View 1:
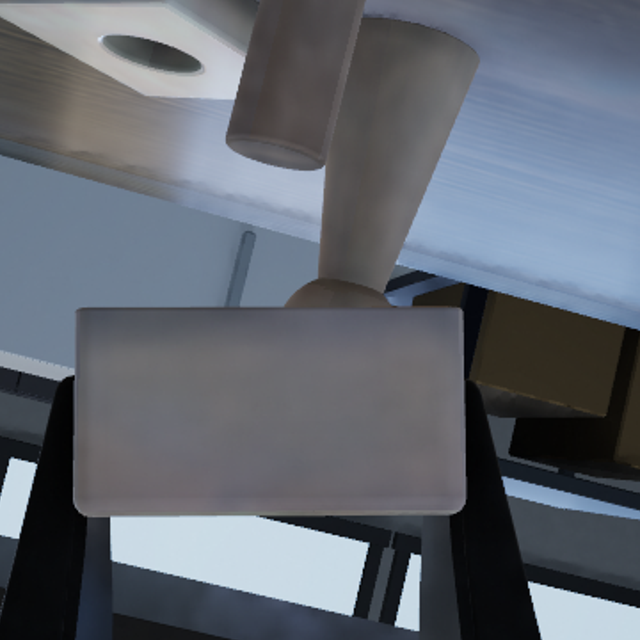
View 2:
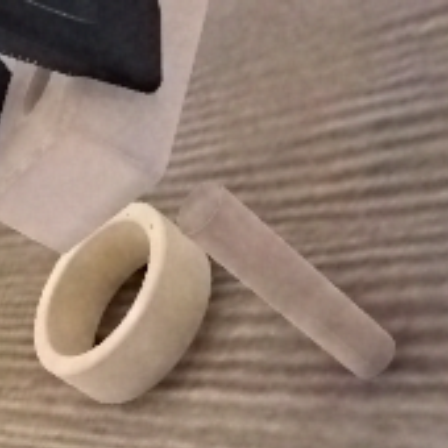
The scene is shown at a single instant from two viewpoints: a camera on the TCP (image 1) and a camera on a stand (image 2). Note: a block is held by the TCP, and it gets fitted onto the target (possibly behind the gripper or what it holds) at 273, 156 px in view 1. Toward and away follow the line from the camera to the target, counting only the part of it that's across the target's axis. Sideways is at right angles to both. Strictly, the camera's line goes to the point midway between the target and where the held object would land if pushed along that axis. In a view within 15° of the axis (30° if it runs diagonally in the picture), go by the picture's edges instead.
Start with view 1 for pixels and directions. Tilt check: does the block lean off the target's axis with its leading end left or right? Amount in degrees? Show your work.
Leading end at (267, 325)
10 mm back along its center line: (268, 442)
If it were straight, that would be at (239, 439)
The difference has a component of 28.3 px right
At about 11.8 px/mm, that's 28.3 / 11.8 = 2.4 mm
Its tail end leans asin(2.4 / 10) = 14° that way, so its leading end points left
=> left, 14°
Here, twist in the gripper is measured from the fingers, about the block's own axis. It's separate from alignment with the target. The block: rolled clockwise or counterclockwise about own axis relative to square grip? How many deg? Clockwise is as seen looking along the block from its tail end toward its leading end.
clockwise, 1°
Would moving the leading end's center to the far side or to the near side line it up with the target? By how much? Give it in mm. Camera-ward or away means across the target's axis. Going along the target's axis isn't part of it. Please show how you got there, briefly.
View 1: leading end at (267, 325), target at (273, 156)
View 2: leading end at (131, 134), target at (198, 205)
Let g be the gap along the axis, d the offset away from view 1's camera, and s the offset to the right in view 1
s ≈ 2.9 mm
In view 1 it looks 14.0 mm out along the axis: 0.98 g + 0.22 d = 14.0
In view 2 it looks -1.5 mm across the axis (down is positive): -0.77 d + 0.63 s = -1.5
Solving: g = 13.3 mm, d = 4.3 mm
=> near side, 4.3 mm
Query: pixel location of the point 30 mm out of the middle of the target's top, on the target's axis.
(187, 508)
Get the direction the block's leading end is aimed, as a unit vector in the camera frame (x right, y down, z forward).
[-0.01, -1.00, 0.10]
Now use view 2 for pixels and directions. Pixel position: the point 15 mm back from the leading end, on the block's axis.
(42, 82)
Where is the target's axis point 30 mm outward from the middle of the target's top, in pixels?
(54, 84)
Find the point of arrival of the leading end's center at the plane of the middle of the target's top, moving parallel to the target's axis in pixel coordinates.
(190, 185)
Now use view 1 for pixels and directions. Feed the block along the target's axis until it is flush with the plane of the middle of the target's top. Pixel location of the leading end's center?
(304, 175)
